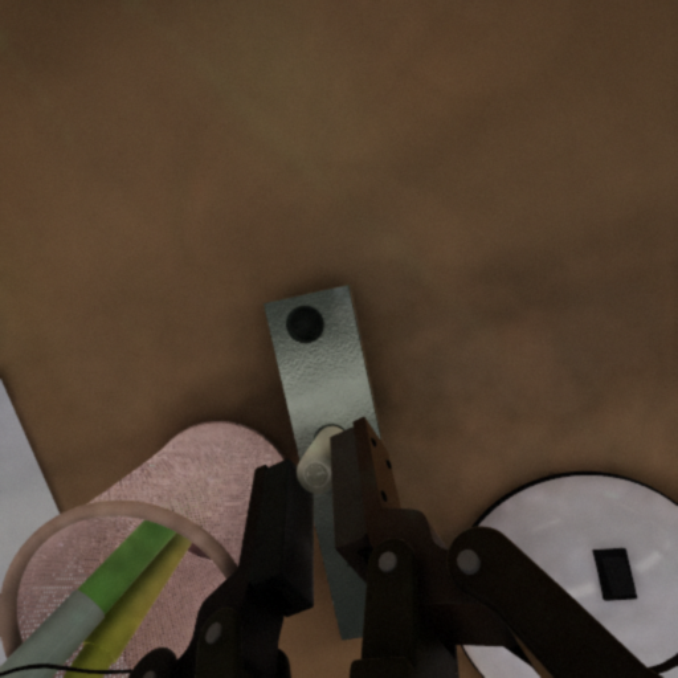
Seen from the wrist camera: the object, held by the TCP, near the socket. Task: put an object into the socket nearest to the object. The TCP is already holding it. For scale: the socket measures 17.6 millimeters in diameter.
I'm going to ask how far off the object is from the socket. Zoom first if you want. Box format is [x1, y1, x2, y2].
[260, 380, 400, 520]
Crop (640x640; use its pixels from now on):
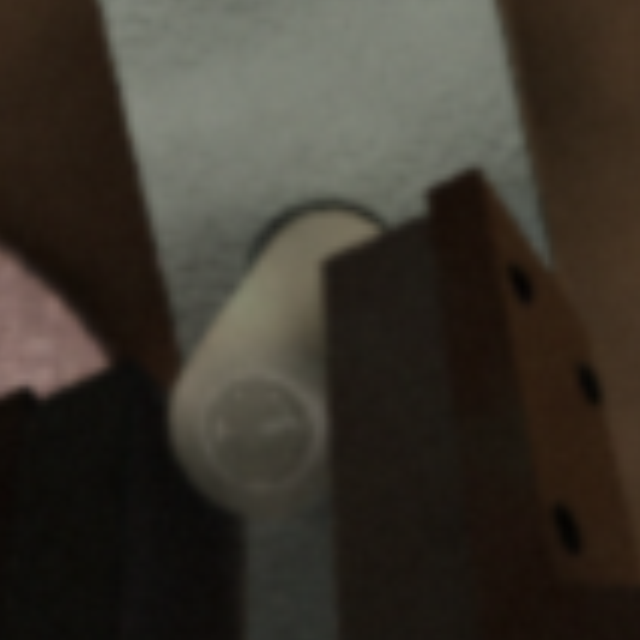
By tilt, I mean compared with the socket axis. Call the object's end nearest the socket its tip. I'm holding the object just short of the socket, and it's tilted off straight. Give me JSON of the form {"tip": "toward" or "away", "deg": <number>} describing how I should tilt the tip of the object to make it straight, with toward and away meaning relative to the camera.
{"tip": "toward", "deg": 2.4}
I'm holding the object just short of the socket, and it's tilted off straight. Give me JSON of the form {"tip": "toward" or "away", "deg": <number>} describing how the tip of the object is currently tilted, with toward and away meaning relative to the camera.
{"tip": "away", "deg": 2.4}
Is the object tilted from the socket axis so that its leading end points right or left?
Right
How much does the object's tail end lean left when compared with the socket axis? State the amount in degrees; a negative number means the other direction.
5.5
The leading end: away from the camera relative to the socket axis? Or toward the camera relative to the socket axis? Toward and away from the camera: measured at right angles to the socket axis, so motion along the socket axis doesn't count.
Toward
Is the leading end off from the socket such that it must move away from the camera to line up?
Yes
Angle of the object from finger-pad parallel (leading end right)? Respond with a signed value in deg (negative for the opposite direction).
-1.6
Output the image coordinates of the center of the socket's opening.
(327, 282)
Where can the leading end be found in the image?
(334, 284)
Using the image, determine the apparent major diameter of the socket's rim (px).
170 px
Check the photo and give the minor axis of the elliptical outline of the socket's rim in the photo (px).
162 px
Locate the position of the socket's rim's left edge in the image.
(244, 264)
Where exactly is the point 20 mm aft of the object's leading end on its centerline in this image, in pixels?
(299, 351)
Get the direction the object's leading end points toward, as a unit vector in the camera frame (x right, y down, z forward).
[0.14, -0.04, 0.99]
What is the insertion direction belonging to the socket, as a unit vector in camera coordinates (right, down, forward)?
[0.06, -0.10, 0.99]
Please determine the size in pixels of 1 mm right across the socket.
9.6
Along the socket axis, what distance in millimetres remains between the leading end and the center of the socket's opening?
8.8 mm
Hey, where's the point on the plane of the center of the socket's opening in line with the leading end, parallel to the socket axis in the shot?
(340, 254)
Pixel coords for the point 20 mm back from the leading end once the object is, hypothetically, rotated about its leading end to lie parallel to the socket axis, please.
(318, 365)
